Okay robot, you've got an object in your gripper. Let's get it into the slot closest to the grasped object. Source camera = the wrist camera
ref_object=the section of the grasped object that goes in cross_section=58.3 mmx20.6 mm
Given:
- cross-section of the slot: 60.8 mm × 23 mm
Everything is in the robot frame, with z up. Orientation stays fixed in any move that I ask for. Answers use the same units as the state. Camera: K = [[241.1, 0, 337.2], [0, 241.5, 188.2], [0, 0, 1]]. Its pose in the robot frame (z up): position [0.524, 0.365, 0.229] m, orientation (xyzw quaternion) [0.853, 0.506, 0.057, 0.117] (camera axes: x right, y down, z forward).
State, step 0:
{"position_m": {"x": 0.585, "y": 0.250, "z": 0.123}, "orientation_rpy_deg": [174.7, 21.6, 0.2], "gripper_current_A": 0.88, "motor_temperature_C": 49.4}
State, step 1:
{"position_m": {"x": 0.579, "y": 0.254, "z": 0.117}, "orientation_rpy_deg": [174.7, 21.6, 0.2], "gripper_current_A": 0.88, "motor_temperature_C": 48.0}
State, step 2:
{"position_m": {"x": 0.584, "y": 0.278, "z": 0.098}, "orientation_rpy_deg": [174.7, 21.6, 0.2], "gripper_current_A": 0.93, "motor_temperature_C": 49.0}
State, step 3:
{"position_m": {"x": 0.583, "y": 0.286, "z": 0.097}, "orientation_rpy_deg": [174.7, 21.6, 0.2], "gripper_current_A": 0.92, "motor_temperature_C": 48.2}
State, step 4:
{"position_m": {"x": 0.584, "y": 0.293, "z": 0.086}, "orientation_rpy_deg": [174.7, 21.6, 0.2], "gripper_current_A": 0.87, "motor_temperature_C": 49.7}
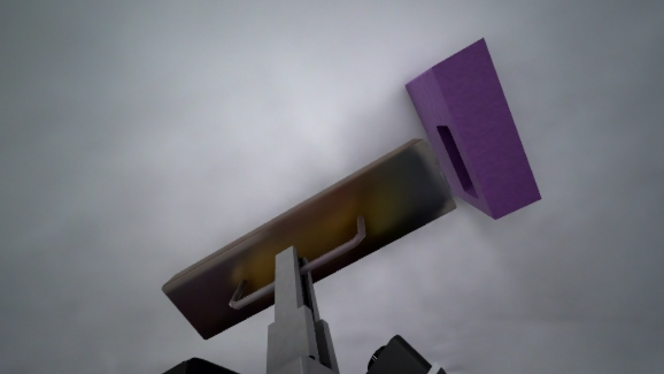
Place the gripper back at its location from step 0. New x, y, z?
{"x": 0.585, "y": 0.250, "z": 0.123}
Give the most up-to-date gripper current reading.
0.87 A
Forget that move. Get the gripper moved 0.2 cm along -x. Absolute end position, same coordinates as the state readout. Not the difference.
{"x": 0.582, "y": 0.293, "z": 0.086}
